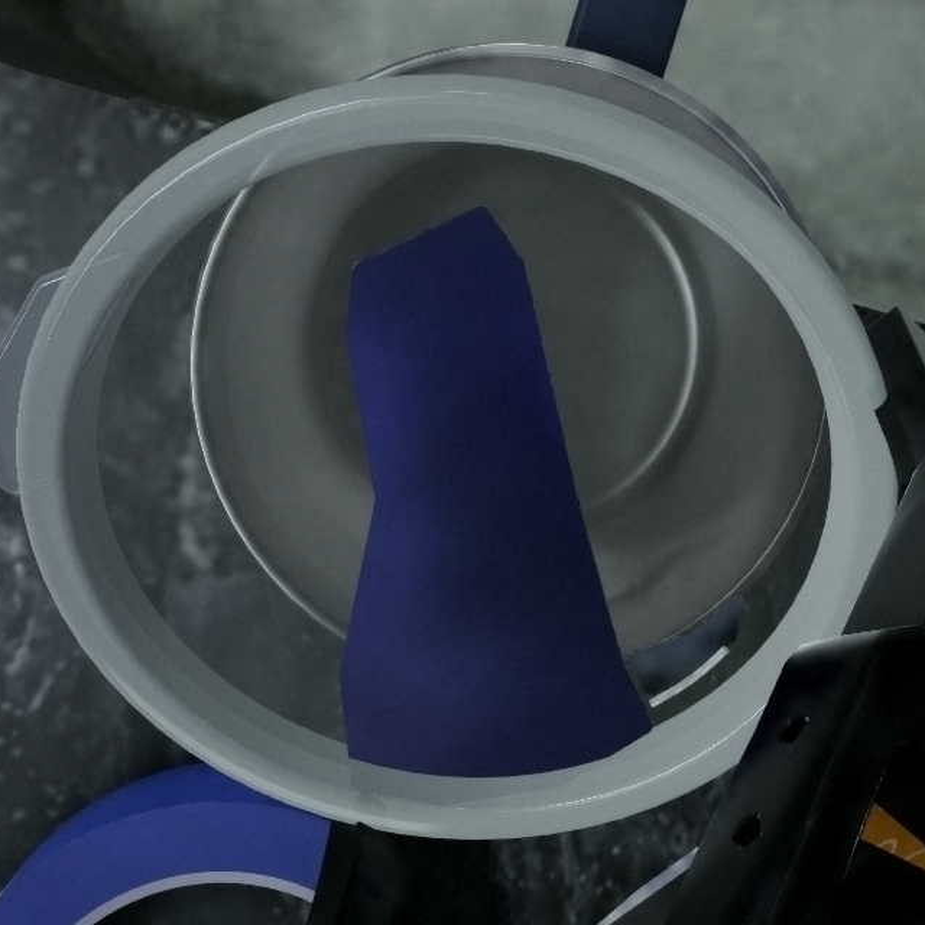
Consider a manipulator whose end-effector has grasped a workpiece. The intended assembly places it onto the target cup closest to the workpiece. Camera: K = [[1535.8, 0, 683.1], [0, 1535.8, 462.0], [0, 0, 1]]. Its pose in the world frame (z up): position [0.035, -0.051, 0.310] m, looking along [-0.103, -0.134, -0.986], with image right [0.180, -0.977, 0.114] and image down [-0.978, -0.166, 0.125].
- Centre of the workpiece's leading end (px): (468,504)
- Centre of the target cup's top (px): (520,374)
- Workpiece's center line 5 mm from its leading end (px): (464,529)
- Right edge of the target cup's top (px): (841,371)
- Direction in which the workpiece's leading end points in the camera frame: [-0.04, -0.50, 0.87]
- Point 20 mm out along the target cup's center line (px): (522,385)
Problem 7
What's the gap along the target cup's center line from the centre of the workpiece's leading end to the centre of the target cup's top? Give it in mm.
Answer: Hard to tell when looking along the axis: roughly 34 to 56 mm. A look from the side would help.
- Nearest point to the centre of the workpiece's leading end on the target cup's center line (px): (523,398)
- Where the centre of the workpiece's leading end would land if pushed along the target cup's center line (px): (475,461)
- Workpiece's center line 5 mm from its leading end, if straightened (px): (467,512)
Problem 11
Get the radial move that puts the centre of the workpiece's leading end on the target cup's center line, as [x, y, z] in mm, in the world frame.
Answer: [12.8, -4.1, 0.0]
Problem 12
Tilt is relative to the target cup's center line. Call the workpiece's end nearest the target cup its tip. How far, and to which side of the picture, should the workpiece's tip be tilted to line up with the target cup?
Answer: 4° to the left
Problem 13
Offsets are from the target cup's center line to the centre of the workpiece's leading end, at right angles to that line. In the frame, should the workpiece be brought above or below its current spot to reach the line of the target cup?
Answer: Above
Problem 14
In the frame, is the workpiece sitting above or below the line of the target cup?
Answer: Below
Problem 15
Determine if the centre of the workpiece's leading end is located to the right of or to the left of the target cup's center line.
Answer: Left
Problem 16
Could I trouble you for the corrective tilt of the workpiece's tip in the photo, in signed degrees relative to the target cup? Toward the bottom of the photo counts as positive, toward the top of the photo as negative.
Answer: +23°
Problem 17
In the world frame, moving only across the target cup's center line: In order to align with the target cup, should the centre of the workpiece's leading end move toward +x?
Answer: Yes
